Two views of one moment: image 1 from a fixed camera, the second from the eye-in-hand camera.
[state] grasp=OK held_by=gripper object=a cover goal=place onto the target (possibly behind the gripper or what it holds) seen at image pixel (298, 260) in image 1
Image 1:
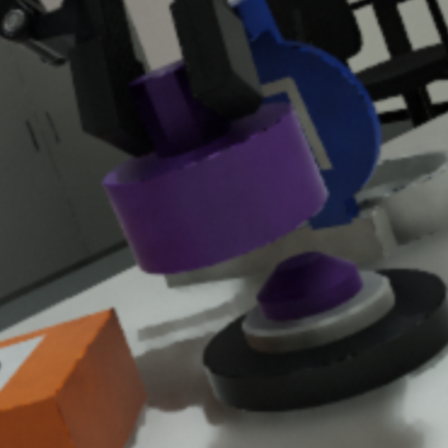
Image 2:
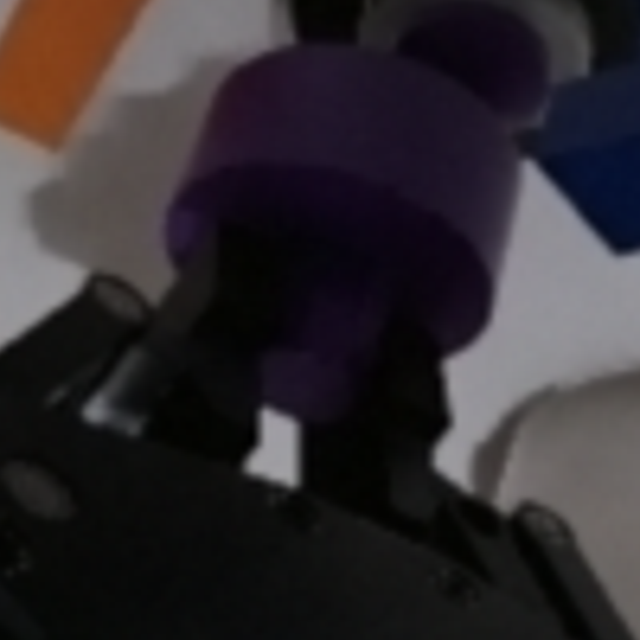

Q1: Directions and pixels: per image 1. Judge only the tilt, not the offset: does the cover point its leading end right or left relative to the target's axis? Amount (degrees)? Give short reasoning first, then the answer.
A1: Leading end at [231, 229]
30 mm back along its center line: [170, 83]
If it were straight, that would be at [176, 80]
The difference has a component of 5.9 px left
At about 5.38 px/mm, that's 5.9 / 5.38 = 1.1 mm
Its rear end leans asin(1.1 / 30) = 2° that way, so its leading end points right
=> 2 degrees right
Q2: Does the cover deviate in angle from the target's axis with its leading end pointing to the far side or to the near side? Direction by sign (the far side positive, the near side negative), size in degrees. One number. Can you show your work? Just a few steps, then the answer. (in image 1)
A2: If it were straight, the cover would be seen about 78° from end-on
It's seen about 75° from end-on
Its rear end leans 78 - 75 = 3° to the near side, so its leading end points to the far side
=> 3
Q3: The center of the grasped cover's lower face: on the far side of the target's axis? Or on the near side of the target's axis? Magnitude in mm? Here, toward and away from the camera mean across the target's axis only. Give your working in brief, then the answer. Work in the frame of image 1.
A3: Image 1: leading end at [231, 229], target at [298, 260]
Image 2: leading end at [363, 155], target at [462, 103]
Let g be the gap along the axis, d the offset away from image 1's camera, and s the offset to the right in image 1
s ≈ -9.7 mm
In image 1 it looks 9.4 mm out along the axis: 0.97 g + 0.25 d + 0.01 s = 9.4
In image 2 it looks 8.3 mm out along the axis: 0.72 g - 0.68 d + 0.14 s = 8.3
Solving: g = 10.6 mm, d = -3.0 mm
=> 3.0 mm to the near side
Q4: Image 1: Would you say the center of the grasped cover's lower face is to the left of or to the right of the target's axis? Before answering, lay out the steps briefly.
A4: Leading end at [231, 229], target at [298, 260]
Gap along the axis ≈ 10.5 mm
Pushed straight on, it lands at [251, 280]
Its miss has a component of 51.3 px left
Scale that way ≈ 5.3 px/mm
Offset = 51.3 / 5.3 = 9.7 mm
=> Left
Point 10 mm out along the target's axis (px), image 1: [280, 212]
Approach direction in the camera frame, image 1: [0.36, 0.93, 0.05]
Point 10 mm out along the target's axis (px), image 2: [449, 163]
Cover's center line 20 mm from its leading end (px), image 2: [321, 290]
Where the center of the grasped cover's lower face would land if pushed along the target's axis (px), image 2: [379, 91]
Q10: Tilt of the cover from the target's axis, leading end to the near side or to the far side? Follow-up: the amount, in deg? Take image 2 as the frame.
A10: 3 degrees to the near side
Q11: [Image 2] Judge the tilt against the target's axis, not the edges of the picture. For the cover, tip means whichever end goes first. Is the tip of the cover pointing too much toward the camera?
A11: Yes
